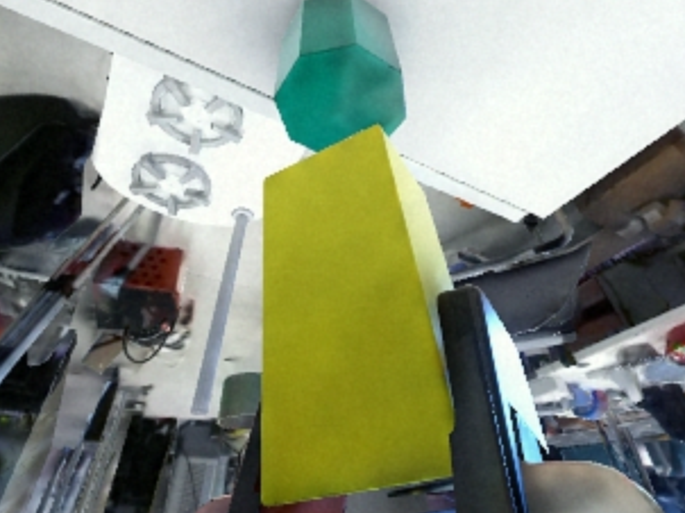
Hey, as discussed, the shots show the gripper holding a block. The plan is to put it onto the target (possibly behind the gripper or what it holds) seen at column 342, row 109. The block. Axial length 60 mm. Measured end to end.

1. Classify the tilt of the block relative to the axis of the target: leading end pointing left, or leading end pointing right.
Left
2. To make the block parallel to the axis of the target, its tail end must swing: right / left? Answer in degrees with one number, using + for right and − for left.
-4.3
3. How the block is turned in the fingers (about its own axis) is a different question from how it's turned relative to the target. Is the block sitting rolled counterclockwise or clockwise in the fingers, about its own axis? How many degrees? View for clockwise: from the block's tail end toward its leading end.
Clockwise, 5.0°
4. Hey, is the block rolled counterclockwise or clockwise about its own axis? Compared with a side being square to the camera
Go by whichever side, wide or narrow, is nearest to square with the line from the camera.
Counterclockwise
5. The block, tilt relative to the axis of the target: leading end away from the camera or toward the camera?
Toward
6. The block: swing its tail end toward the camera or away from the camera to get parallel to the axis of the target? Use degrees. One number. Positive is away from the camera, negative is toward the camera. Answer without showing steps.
-5.6
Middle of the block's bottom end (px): x=348, y=185
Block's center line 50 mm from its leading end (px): x=386, y=413
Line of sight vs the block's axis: 51.3°
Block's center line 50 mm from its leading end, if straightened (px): x=363, y=409
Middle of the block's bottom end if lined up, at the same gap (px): x=346, y=180
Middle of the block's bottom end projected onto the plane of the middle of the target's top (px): x=344, y=114
